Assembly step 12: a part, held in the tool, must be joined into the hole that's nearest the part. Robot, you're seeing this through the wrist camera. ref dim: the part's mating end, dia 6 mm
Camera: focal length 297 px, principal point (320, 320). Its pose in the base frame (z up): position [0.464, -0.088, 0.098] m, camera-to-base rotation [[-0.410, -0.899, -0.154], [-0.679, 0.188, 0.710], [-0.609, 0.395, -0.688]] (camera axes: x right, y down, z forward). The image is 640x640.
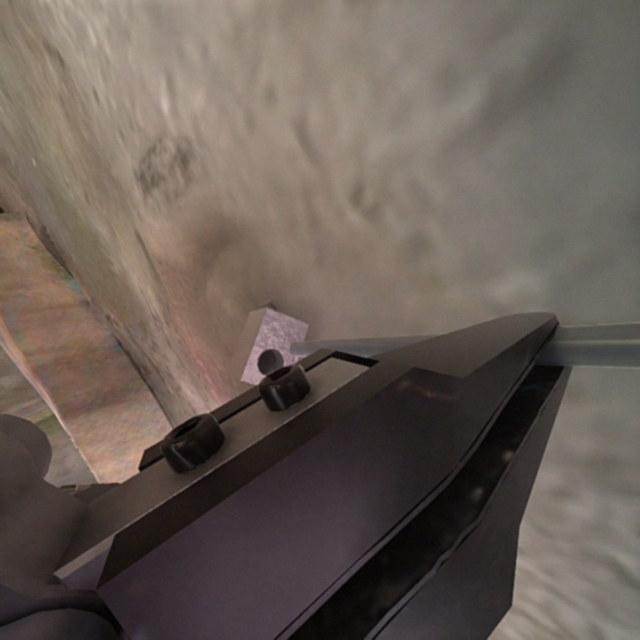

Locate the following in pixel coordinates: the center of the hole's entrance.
(270, 362)
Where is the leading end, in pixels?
(295, 349)
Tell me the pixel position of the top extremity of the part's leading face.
(296, 341)
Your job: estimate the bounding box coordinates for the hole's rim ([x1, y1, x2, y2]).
[257, 348, 283, 376]
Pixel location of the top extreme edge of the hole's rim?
(273, 348)
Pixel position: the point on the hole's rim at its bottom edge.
(267, 376)
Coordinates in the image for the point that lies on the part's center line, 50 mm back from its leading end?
(387, 347)
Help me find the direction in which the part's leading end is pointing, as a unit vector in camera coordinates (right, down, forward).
[-0.54, 0.09, 0.84]
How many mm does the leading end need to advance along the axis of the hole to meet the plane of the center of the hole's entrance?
15 mm
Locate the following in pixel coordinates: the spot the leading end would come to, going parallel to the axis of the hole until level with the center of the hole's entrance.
(282, 347)
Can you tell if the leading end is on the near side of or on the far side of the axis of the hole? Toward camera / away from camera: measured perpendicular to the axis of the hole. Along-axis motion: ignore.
Far side
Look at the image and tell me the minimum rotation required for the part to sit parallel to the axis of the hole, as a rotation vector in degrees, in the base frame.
[-7, 0, 1]
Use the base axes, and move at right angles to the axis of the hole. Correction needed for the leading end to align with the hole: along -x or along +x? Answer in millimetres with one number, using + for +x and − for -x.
-3
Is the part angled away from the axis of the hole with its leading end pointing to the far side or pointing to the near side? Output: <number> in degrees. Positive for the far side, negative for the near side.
-6.0
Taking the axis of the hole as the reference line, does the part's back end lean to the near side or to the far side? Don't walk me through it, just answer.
Far side
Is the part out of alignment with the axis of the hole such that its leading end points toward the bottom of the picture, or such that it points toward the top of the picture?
Down
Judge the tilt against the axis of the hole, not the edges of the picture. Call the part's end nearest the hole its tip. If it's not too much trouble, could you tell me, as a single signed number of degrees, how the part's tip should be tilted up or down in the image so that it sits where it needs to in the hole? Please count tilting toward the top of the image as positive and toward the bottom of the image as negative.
+3.8°
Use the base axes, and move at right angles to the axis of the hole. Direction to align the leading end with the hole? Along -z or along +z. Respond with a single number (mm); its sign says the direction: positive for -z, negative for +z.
-7
